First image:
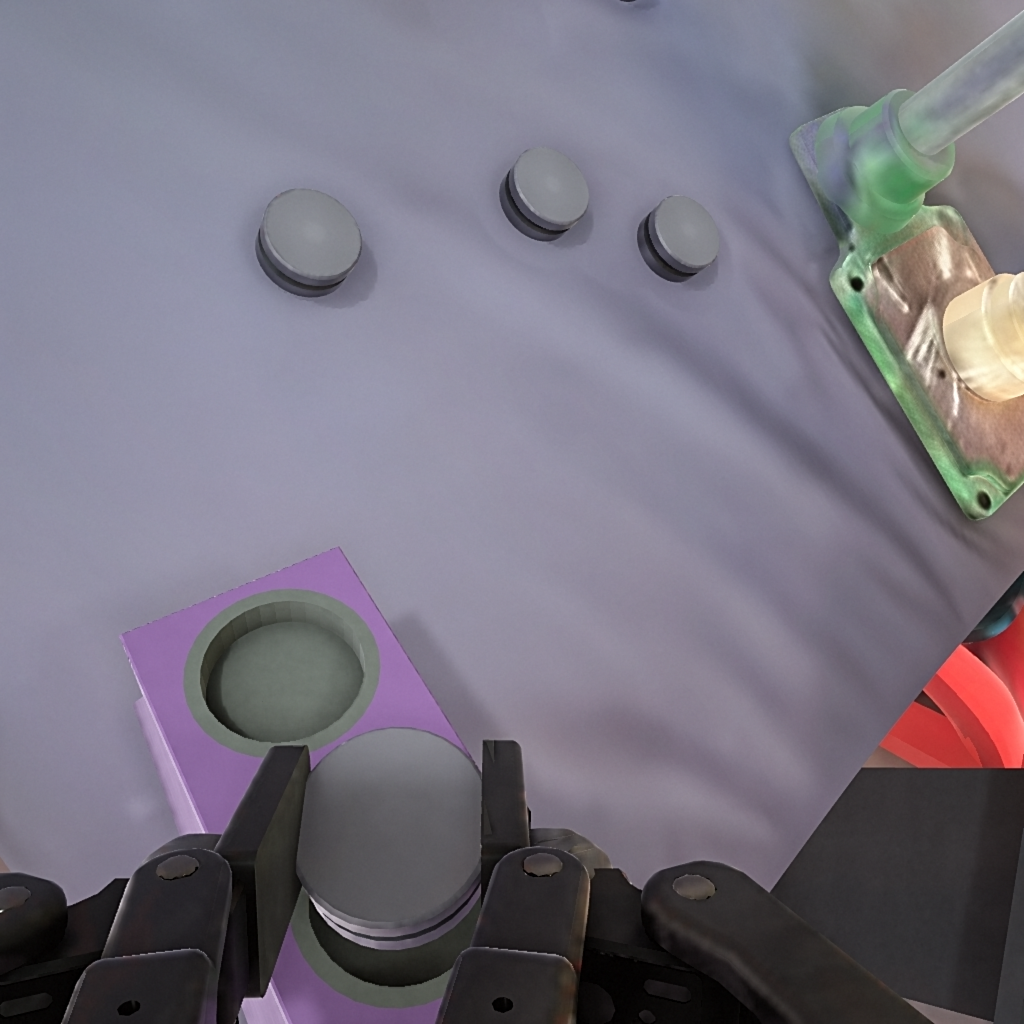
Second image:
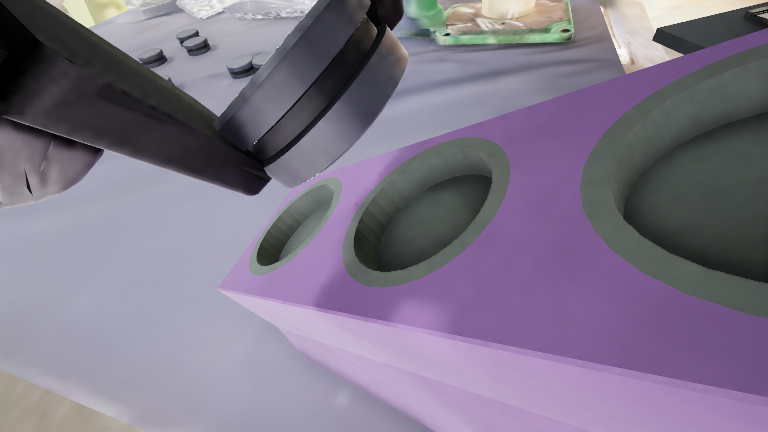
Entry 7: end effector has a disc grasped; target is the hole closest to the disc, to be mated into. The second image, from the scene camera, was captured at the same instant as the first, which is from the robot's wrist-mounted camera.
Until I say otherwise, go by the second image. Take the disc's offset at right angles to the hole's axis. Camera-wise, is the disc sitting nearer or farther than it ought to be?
nearer
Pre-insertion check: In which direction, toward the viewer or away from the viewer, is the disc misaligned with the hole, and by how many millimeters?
Toward the viewer, 2 mm
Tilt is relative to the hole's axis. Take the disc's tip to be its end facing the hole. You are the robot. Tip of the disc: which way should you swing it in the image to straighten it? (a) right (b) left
b
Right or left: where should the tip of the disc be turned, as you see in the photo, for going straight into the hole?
left
